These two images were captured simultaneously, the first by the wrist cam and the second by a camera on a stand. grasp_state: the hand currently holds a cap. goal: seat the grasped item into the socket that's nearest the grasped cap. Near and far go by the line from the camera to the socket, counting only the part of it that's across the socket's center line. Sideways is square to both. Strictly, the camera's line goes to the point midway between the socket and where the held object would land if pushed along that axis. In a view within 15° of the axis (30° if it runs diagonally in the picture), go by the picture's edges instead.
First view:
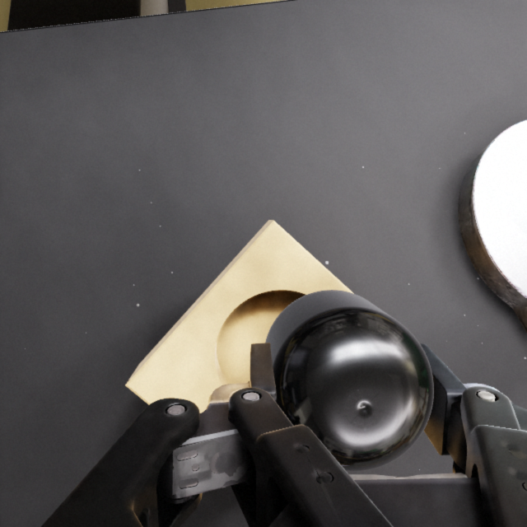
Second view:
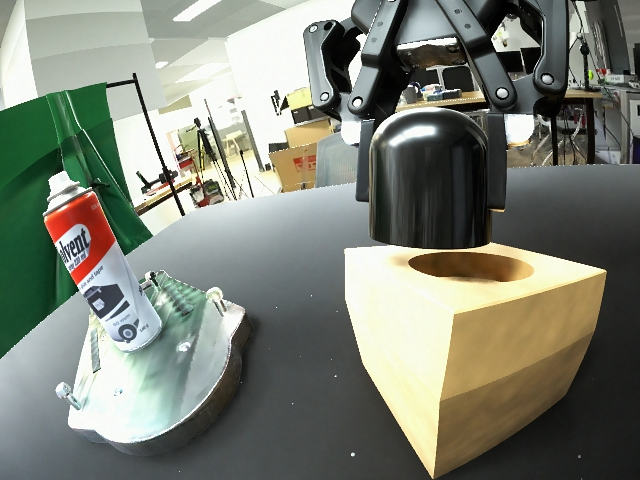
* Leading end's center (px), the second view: (429, 236)
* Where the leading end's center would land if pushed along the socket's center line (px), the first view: (325, 348)
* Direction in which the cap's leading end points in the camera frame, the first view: [-0.03, -0.07, 1.00]

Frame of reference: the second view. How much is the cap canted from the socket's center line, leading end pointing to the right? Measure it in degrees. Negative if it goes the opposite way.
-1
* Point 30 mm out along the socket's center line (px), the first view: (289, 381)
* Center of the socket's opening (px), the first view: (280, 355)
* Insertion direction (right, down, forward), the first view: [-0.06, -0.10, 0.99]
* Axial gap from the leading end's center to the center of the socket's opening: 10.9 mm
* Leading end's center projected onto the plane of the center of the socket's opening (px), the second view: (428, 261)

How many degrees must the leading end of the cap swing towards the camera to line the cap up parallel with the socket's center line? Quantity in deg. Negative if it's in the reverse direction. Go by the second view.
2

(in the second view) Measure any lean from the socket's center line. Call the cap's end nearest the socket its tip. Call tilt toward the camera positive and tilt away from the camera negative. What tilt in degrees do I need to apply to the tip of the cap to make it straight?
+2°

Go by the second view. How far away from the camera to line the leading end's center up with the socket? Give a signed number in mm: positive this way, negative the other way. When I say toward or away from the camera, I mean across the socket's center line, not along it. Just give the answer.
-0.9
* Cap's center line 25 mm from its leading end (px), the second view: (430, 176)
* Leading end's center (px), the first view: (330, 356)
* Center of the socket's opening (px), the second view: (471, 264)
